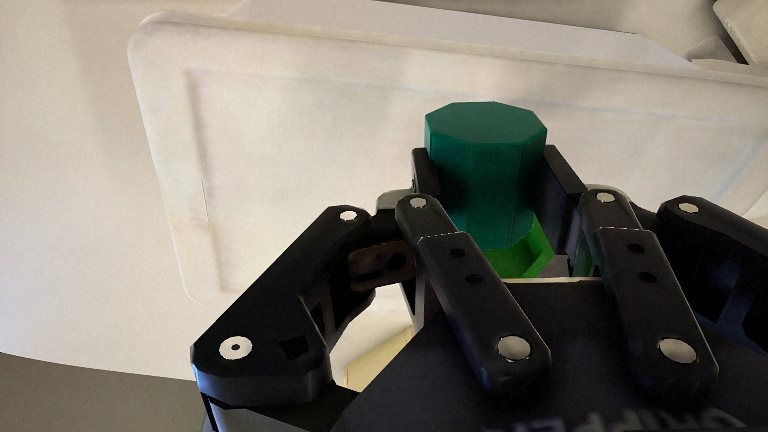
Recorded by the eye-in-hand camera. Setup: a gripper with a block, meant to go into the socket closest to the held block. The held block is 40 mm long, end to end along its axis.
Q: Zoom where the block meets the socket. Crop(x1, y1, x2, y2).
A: crop(290, 70, 570, 350)
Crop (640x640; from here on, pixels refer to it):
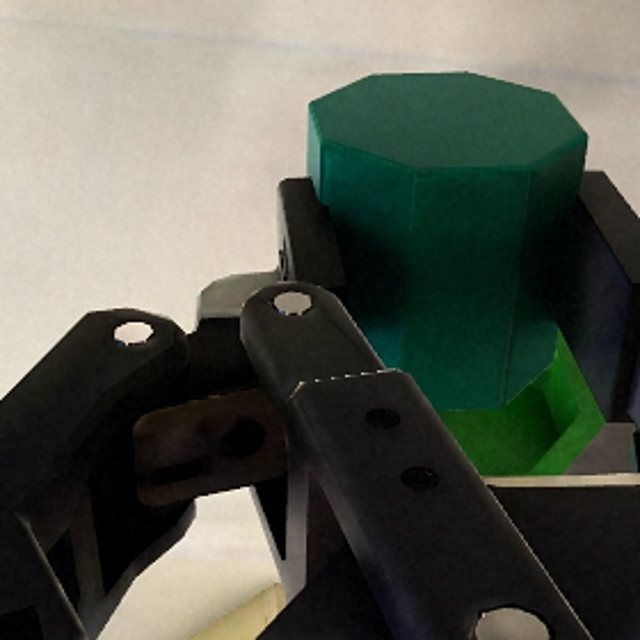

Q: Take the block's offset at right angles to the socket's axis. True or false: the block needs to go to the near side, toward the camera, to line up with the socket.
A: False

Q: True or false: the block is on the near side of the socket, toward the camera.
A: True

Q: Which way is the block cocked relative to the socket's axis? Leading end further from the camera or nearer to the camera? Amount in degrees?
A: nearer, 11°

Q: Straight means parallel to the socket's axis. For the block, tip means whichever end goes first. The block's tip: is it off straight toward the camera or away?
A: Toward, by 11°.
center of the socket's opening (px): [453, 386]
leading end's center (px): [424, 344]
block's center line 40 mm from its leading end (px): [444, 114]
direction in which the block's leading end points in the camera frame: [0.03, 0.84, 0.55]
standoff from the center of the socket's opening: 12.5 mm
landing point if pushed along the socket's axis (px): [418, 395]
